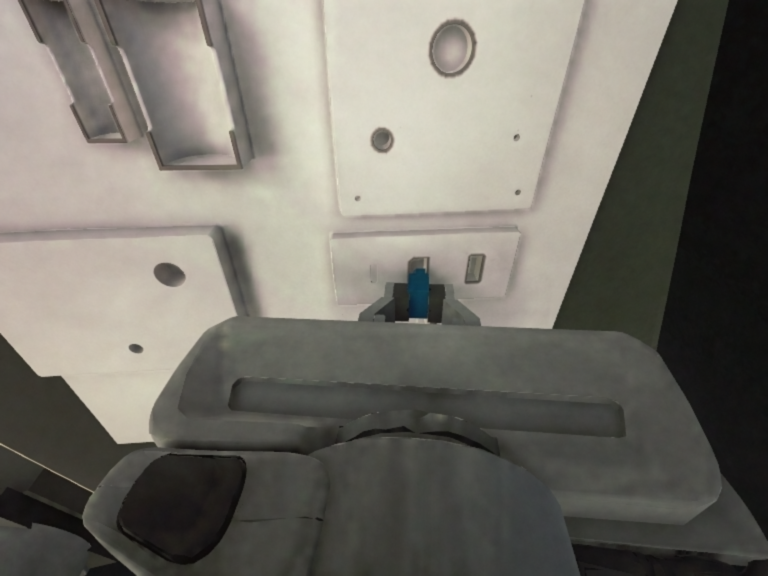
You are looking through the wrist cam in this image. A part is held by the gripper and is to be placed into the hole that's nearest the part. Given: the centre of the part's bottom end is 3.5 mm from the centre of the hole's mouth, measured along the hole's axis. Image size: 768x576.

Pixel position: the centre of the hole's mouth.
(417, 271)

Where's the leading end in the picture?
(419, 279)

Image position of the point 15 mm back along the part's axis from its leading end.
(418, 293)

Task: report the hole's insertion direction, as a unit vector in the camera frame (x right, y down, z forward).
[-0.07, -0.58, 0.81]

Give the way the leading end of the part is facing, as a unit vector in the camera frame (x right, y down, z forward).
[0.10, -0.59, 0.80]

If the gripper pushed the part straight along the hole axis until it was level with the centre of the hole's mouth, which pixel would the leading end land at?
(418, 276)

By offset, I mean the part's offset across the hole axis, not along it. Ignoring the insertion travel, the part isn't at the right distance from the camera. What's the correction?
Bring it closer to the camera.

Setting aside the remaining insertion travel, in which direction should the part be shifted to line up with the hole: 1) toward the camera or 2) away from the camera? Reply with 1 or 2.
1

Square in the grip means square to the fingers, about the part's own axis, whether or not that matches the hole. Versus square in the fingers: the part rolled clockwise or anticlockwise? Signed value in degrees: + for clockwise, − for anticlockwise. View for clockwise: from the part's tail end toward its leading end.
-2

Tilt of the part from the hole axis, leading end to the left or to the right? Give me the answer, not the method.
right

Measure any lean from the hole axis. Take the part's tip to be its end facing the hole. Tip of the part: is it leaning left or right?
Right.

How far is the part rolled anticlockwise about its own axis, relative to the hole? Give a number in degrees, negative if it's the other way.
3
